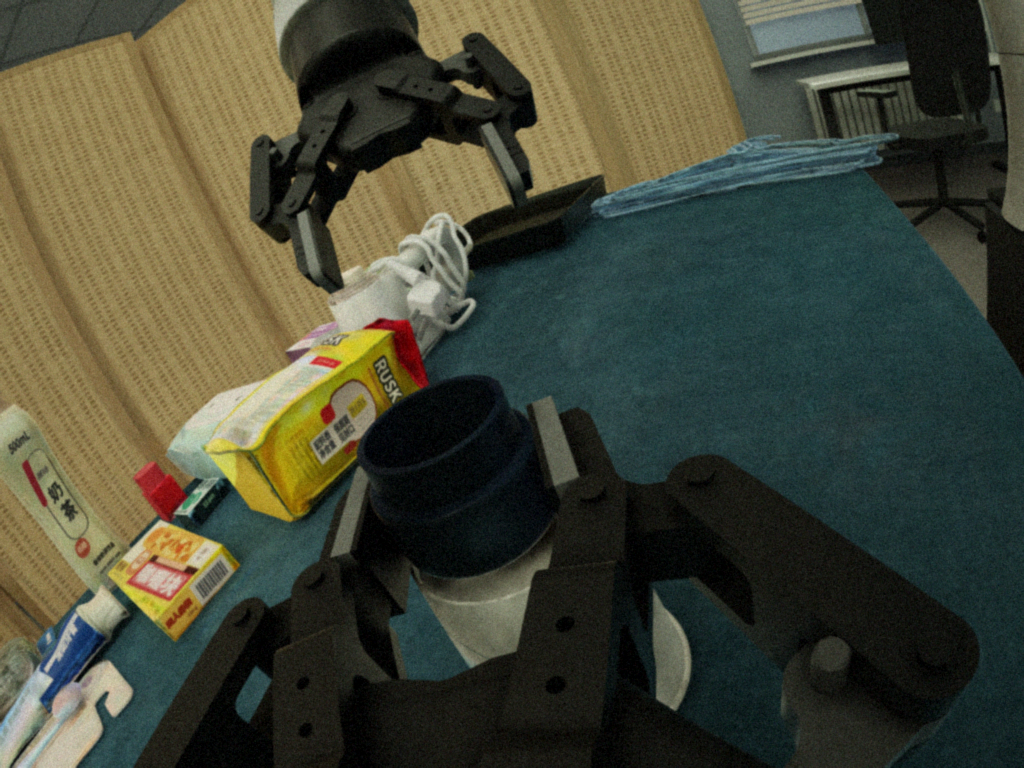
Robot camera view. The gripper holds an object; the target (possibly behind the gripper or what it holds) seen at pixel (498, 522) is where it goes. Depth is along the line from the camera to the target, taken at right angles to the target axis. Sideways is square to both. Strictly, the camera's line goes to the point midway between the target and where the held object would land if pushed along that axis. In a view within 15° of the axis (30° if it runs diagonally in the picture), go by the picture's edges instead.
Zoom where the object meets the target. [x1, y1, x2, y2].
[270, 388, 650, 768]
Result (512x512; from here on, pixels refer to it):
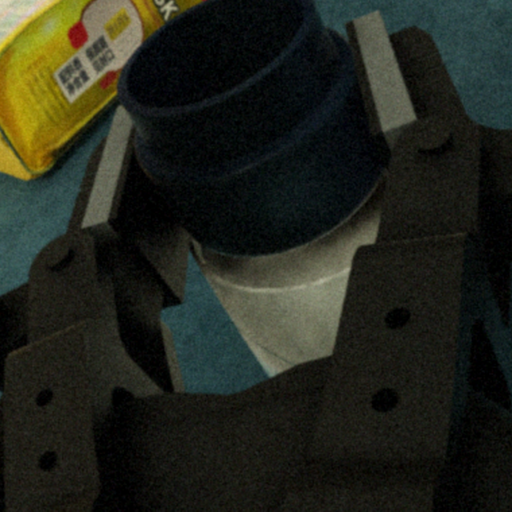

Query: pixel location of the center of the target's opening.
(308, 181)

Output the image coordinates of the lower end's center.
(285, 175)

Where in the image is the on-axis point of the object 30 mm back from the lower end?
(214, 47)

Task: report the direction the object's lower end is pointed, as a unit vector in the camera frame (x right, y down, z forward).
[0.36, 0.82, 0.44]

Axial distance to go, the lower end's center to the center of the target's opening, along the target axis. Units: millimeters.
6 mm

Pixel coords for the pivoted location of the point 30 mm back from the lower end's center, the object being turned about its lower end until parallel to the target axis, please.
(210, 47)

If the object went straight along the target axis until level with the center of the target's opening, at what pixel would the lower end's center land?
(298, 196)

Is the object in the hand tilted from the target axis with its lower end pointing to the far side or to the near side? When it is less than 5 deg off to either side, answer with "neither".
neither

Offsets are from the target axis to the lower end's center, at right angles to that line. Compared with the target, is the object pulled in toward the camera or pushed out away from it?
Pulled in

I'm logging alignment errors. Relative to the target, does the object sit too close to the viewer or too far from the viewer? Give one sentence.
It sits too close to the viewer.

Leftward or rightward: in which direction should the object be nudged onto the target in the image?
Rightward

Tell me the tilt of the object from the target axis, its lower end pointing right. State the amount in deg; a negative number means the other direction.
-1
